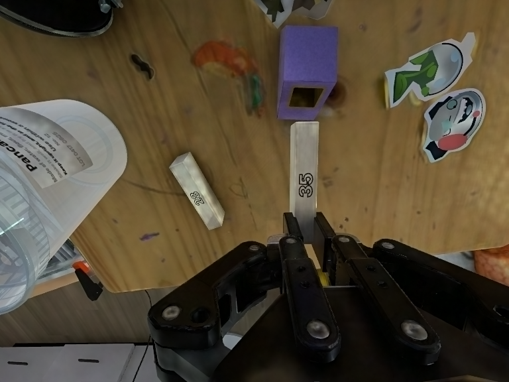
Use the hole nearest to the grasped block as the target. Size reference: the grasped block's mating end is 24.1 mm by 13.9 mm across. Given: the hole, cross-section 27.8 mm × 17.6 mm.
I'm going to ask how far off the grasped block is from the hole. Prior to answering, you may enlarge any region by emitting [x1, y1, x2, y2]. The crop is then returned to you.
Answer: [210, 50, 480, 320]
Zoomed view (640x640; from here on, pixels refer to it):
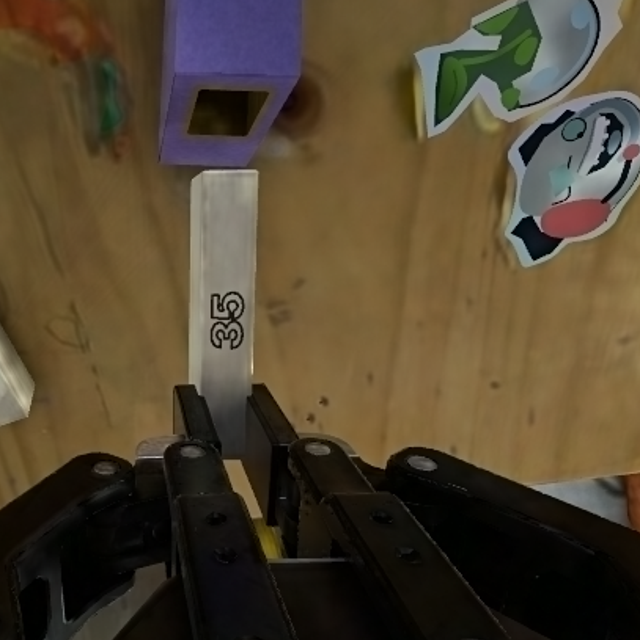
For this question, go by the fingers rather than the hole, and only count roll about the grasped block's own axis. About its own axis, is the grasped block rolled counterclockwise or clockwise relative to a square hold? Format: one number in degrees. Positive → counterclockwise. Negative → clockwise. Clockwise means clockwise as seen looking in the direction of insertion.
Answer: 0.5
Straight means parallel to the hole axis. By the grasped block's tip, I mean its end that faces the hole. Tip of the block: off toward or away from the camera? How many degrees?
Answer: Toward, 14.3°
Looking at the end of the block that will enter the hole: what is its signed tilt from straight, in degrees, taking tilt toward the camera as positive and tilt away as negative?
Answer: 14.3°
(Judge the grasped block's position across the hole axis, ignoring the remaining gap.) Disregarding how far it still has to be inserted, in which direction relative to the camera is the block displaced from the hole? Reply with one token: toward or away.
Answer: toward
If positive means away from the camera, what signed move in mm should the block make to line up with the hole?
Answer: +4.0 mm
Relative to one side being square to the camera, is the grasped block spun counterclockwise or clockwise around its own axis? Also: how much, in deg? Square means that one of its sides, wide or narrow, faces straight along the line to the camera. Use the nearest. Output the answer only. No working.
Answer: clockwise, 9.4°
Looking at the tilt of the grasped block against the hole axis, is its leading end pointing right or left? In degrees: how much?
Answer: left, 0.8°
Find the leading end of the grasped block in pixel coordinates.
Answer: (222, 174)
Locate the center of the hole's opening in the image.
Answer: (224, 114)
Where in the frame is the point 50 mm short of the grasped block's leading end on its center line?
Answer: (218, 358)
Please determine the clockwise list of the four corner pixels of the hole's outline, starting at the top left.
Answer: (199, 89), (270, 91), (246, 136), (186, 134)
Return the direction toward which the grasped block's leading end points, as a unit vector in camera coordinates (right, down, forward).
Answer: [-0.01, -0.99, -0.17]
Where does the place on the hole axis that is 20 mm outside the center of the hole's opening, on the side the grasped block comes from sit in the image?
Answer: (222, 186)
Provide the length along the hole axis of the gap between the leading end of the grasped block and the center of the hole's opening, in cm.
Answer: 1.81 cm
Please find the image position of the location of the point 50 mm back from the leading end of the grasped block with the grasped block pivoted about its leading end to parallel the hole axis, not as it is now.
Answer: (215, 362)
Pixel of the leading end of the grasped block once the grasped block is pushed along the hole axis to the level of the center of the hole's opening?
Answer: (224, 108)
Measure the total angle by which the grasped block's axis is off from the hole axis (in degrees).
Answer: 14.3°
